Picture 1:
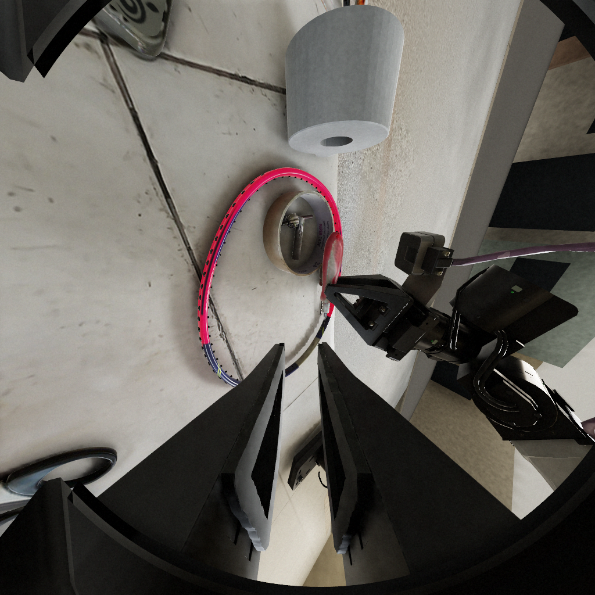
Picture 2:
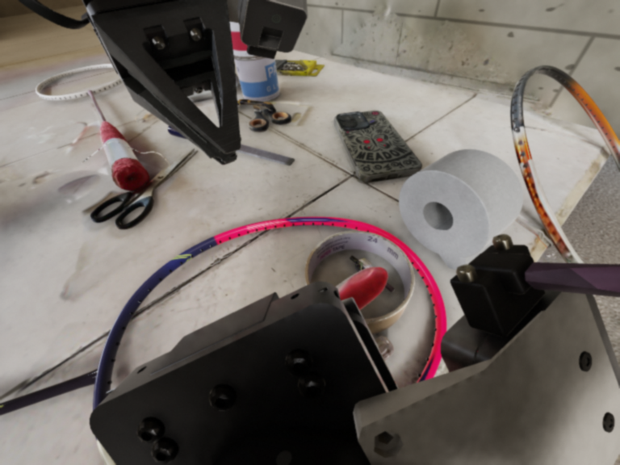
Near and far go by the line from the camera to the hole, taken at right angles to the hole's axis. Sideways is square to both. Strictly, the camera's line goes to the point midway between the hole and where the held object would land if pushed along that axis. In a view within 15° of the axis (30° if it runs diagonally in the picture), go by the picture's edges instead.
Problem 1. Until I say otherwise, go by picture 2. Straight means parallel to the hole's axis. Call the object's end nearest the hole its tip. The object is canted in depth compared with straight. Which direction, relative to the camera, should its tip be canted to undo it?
Away from the camera
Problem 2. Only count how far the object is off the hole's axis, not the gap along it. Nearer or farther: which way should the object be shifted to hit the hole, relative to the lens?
Farther
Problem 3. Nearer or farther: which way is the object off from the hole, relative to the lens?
Nearer
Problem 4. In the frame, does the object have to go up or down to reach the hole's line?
It has to go up in the frame.
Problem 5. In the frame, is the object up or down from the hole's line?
It's down from the line in the frame.
